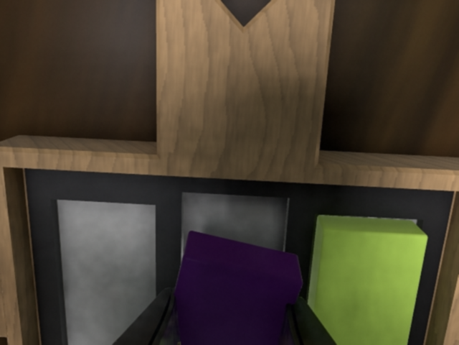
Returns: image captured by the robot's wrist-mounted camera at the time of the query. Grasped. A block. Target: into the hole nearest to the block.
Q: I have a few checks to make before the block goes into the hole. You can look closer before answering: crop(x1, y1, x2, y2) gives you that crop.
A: crop(100, 105, 340, 345)
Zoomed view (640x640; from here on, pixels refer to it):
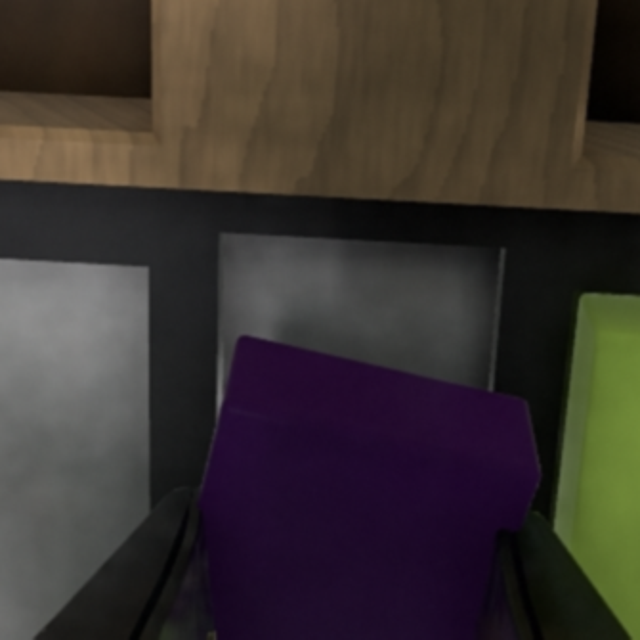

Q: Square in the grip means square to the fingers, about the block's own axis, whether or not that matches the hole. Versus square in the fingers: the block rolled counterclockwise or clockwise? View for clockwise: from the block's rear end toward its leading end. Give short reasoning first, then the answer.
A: Across its leading end, its midline runs from (210, 448) to (485, 509)
Square in the fingers, that would run from (207, 472) to (491, 487)
So it's rolled about 12° clockwise
=> Clockwise

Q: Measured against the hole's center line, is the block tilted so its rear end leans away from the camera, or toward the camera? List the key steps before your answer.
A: Leading end at (349, 479)
10 mm back along its center line: (345, 554)
If it were straight, that would be at (344, 541)
The difference has a component of 14.5 px away from the camera
At about 10.02 px/mm, that's 14.5 / 10.02 = 1.4 mm
Its rear end leans asin(1.4 / 10) = 8° that way, so its leading end points toward the camera
=> Away

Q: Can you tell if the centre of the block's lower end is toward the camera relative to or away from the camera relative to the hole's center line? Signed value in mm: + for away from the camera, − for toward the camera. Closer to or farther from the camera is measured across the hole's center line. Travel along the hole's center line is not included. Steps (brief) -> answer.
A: Leading end at (349, 479), hole at (355, 371)
Gap along the axis ≈ 13.9 mm
Pushed straight in, it lands at (354, 410)
Its miss has a component of 38.9 px away from the camera
Scale that way ≈ 8.5 px/mm
Offset = 38.9 / 8.5 = 4.6 mm
=> 4.6

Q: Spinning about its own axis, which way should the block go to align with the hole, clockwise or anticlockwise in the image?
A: It should go anticlockwise.

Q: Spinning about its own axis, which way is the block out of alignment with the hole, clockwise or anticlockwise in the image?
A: It's out clockwise.
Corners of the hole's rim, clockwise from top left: (217, 231), (506, 247), (484, 503), (214, 487)
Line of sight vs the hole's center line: 26 degrees
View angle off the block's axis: 39 degrees
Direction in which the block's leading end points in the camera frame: [0.04, -0.41, 0.91]
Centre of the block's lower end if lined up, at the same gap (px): (350, 436)
